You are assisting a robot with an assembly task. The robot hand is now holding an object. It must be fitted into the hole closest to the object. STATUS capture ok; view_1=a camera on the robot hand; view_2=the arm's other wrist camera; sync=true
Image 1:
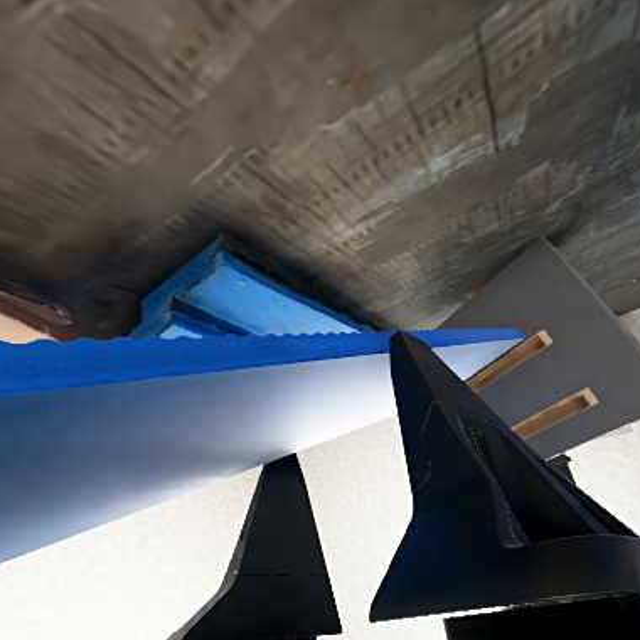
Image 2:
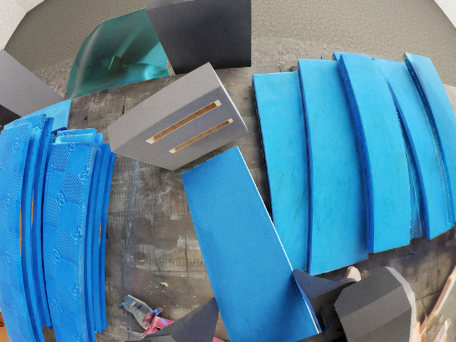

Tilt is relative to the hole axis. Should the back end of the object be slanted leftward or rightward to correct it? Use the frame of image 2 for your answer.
It should be slanted rightward.
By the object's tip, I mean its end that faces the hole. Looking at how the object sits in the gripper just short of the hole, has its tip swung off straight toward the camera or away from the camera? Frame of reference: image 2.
Its tip has swung 10° away from the camera.
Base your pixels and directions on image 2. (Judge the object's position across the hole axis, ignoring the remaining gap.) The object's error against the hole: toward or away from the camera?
Away
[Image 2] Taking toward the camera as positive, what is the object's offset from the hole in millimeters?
-1.9 mm
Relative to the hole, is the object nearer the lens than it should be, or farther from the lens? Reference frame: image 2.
Farther
